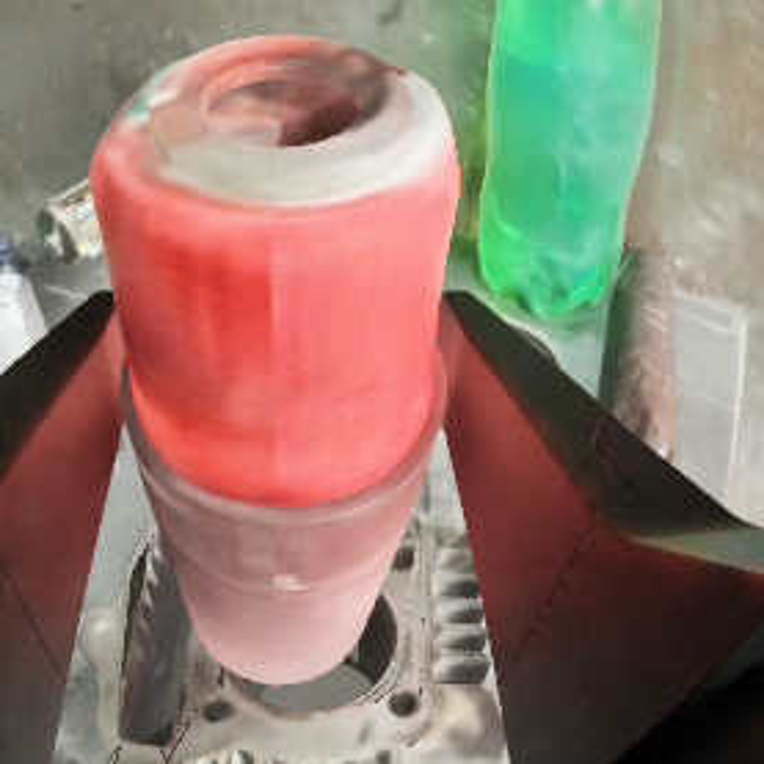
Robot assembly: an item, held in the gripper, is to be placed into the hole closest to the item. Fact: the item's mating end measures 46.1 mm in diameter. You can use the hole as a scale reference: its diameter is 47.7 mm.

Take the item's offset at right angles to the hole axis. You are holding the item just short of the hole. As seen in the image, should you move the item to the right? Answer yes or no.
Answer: Yes
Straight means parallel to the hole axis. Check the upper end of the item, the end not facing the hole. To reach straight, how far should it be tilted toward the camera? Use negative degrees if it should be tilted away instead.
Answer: -11°
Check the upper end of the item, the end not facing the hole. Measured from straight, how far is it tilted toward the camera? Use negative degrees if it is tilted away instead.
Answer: 11°
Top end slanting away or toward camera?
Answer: toward
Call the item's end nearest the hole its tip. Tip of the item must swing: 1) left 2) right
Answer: 2
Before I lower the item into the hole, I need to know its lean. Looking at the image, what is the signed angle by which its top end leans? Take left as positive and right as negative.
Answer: -4°
